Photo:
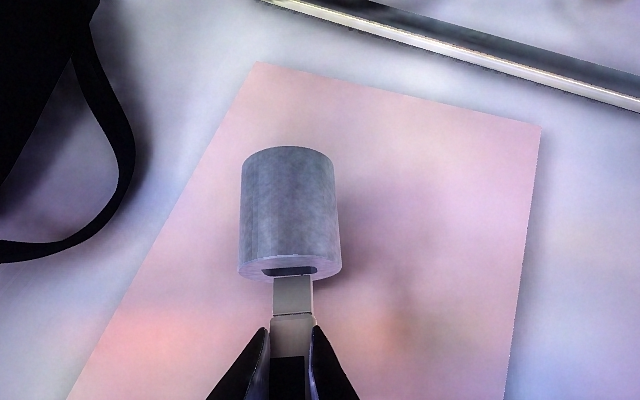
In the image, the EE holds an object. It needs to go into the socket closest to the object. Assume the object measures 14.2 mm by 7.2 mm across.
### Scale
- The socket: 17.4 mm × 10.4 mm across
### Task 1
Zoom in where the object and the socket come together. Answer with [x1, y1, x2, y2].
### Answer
[180, 190, 390, 400]
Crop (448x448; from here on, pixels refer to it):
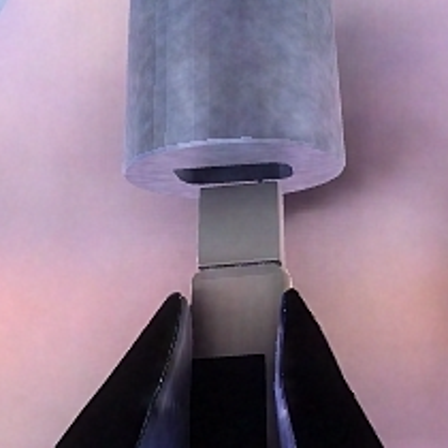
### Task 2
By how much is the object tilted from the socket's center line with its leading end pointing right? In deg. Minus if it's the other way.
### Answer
+1
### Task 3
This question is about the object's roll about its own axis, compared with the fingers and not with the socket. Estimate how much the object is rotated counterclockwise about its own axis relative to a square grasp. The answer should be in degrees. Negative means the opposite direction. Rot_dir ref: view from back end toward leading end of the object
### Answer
+6
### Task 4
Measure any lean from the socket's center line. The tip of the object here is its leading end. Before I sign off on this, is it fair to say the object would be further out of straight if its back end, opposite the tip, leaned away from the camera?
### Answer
No
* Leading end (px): (241, 188)
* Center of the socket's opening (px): (235, 174)
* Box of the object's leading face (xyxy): [198, 178, 282, 197]
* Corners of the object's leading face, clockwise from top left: (198, 186), (277, 178), (282, 190), (206, 197)
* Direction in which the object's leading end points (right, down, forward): [-0.04, -0.83, 0.55]
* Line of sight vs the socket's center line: 76 degrees
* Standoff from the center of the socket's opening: 2.3 mm
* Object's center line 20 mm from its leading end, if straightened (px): (244, 331)
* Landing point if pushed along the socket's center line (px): (240, 173)
